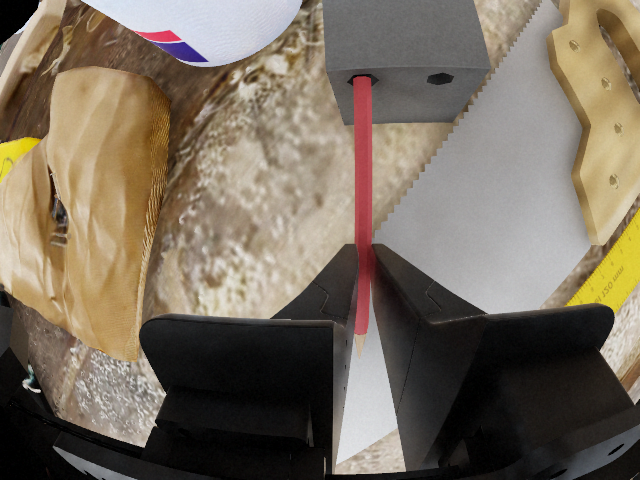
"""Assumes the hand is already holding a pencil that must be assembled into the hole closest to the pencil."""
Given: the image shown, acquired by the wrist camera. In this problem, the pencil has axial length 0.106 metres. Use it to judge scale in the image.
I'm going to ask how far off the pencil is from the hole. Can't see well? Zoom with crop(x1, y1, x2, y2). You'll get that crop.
crop(300, 20, 440, 160)
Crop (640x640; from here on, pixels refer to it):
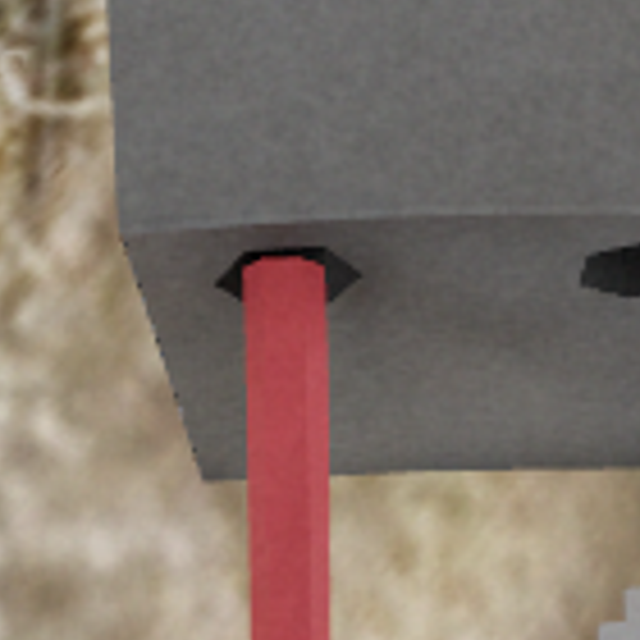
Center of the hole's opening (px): x=288, y=278
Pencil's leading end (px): x=284, y=267
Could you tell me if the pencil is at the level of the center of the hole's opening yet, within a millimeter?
Yes
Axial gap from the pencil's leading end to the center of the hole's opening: 0.6 mm
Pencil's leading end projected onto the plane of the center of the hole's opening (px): x=283, y=260
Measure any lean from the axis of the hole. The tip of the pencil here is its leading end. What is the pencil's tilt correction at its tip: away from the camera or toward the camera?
The tip needs 11° away from the camera.
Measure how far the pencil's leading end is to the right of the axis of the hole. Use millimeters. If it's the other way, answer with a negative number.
-0.2
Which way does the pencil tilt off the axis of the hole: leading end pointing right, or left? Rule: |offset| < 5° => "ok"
ok
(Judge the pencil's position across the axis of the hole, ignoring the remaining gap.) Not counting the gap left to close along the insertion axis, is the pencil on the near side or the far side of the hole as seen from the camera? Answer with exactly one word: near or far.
near
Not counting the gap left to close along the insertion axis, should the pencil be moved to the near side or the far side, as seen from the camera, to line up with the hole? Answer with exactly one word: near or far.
far
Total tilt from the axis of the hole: 11°
